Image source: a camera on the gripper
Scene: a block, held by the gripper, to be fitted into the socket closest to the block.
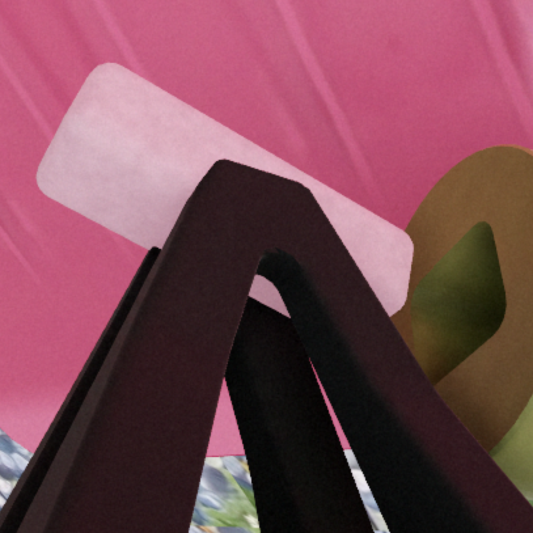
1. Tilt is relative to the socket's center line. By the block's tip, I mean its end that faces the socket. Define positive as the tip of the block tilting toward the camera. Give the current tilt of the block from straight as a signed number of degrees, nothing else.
3

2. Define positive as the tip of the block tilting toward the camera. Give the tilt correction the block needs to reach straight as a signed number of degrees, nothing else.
-3

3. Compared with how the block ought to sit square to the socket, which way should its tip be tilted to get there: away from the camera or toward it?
Away from the camera

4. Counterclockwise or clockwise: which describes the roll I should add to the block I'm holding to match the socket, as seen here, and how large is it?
Counterclockwise, 4°.

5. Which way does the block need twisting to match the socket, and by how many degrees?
Counterclockwise, 4°

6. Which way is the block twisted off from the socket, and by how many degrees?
Clockwise, 4°

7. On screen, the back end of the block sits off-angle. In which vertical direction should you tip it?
Down

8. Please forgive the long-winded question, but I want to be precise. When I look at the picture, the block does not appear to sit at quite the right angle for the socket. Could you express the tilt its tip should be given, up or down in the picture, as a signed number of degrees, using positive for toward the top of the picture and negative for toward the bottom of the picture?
+12°

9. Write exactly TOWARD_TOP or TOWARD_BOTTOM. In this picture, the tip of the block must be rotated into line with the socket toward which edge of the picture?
TOWARD_TOP

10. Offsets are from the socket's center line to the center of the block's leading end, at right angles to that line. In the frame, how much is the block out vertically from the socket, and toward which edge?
2 mm, toward the bottom edge

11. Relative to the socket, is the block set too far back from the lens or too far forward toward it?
Too far back from the lens, 2 mm.
